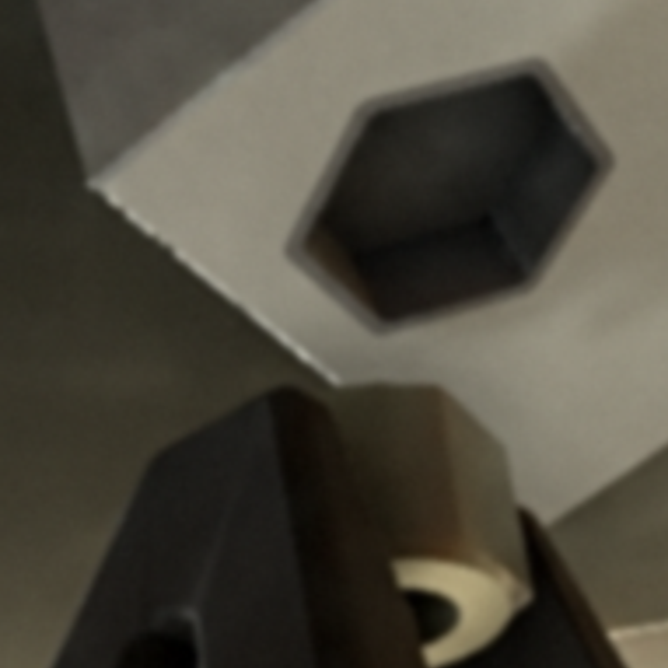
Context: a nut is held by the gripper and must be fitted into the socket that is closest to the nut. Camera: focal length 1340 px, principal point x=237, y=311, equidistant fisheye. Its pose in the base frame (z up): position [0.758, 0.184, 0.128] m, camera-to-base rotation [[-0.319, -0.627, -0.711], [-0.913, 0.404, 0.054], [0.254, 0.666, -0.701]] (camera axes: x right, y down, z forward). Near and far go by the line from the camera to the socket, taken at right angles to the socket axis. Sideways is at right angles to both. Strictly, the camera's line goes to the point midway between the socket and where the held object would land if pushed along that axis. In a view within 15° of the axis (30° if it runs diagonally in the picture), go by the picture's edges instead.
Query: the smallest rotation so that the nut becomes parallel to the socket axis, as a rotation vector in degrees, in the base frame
[14, 2, 0]

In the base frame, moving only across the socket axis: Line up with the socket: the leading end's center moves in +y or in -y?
-y

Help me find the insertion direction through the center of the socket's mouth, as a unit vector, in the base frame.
[0.00, 0.00, -1.00]

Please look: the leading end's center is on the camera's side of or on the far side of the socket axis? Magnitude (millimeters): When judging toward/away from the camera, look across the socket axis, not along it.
10.9 mm to the far side

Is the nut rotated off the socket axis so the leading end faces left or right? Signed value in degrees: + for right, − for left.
14

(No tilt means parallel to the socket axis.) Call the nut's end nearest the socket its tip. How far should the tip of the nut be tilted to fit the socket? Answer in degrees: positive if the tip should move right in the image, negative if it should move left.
-14°
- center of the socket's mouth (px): x=455, y=205
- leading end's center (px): x=365, y=454
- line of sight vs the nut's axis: 56 deg
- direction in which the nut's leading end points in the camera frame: [-0.04, -0.76, 0.64]
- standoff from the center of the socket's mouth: 7.0 mm
